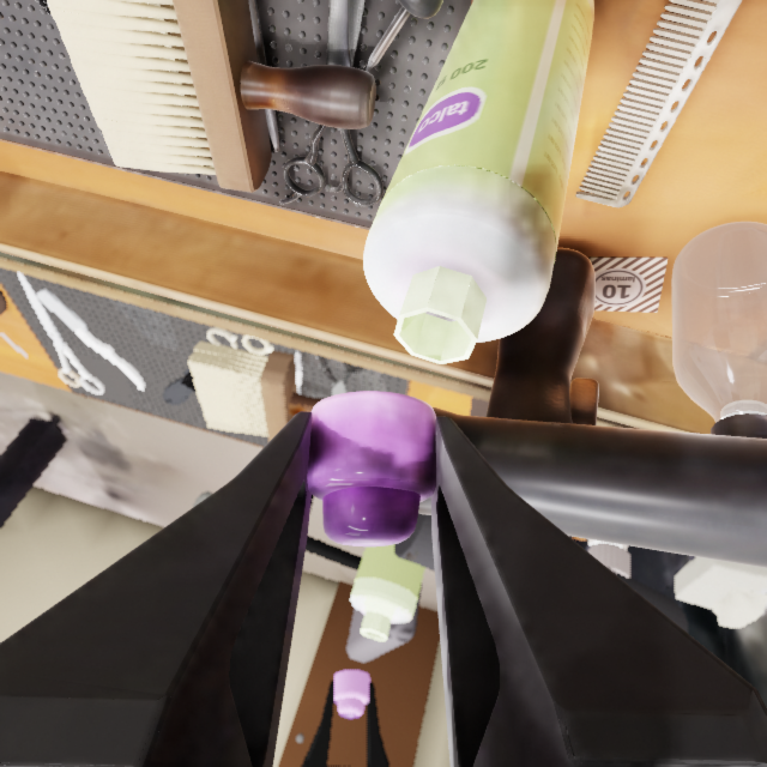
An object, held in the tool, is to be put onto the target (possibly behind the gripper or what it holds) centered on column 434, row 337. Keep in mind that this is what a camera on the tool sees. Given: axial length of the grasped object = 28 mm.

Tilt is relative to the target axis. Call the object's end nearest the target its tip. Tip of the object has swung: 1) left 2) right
1
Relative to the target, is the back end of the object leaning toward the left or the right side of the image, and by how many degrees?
Toward the right side, 17 degrees
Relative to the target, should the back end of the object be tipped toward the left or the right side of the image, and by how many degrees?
Toward the left side, 17 degrees
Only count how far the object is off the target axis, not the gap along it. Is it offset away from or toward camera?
Toward
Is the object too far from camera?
No
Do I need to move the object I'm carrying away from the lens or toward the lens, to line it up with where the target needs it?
I need to move it away from the lens.
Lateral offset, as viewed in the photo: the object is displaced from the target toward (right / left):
Left
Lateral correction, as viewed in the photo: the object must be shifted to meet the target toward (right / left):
Right
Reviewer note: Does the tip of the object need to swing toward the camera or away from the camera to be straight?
The tip needs to swing 9° away from the camera.
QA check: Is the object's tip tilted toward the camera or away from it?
The tip is tilted 9° toward the camera.
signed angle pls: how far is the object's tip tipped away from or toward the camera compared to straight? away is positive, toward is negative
-9°
